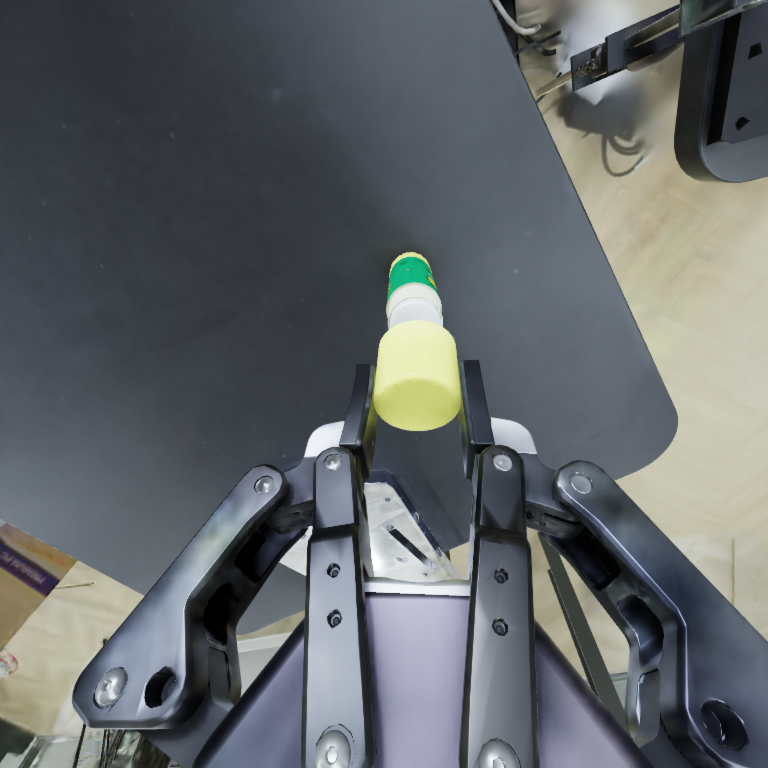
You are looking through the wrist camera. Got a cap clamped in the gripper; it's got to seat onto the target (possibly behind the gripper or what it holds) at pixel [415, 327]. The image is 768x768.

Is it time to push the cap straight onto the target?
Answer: Not yet. Swing the cap's rear end 4° right and 16° to the near side, pivoting on its leading end. Move the cap 1.6 mm to the far side. Then guide it straight on.
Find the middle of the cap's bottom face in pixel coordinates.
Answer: (417, 351)
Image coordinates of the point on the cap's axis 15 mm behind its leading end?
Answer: (416, 377)
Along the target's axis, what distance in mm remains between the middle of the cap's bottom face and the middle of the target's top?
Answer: 29.9 mm
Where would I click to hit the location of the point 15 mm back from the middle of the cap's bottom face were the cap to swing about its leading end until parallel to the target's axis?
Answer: (418, 368)
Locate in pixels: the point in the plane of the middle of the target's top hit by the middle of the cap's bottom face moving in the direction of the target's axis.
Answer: (414, 324)
